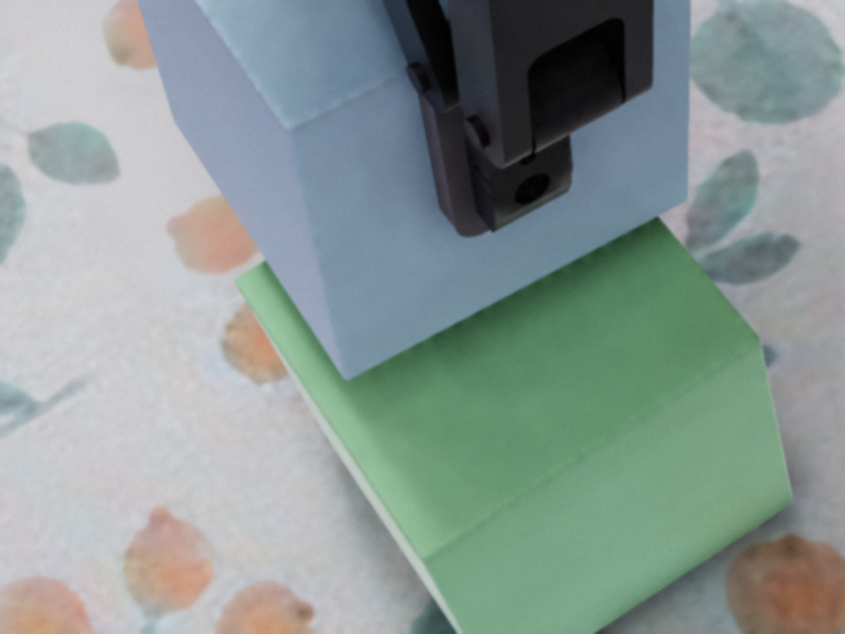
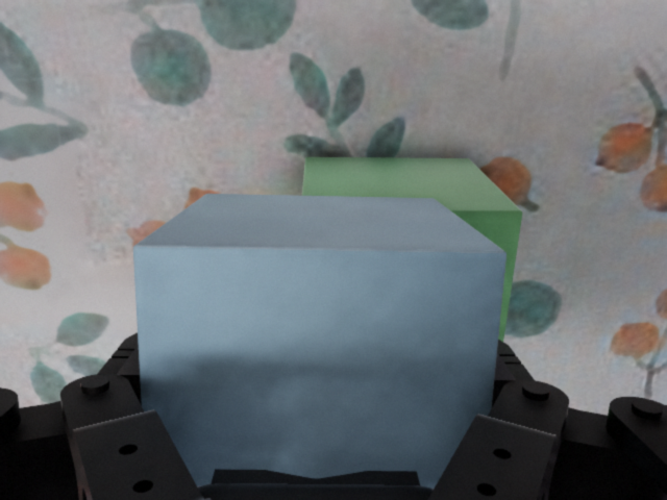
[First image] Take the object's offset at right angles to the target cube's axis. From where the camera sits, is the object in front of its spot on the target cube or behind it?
behind

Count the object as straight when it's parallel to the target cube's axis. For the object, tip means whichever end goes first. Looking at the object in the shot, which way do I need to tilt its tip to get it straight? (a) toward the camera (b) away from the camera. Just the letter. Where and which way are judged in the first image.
b

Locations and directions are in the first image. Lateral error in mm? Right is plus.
-0.8 mm

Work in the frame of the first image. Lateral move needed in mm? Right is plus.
0.8 mm

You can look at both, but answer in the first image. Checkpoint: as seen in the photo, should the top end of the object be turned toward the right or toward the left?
left
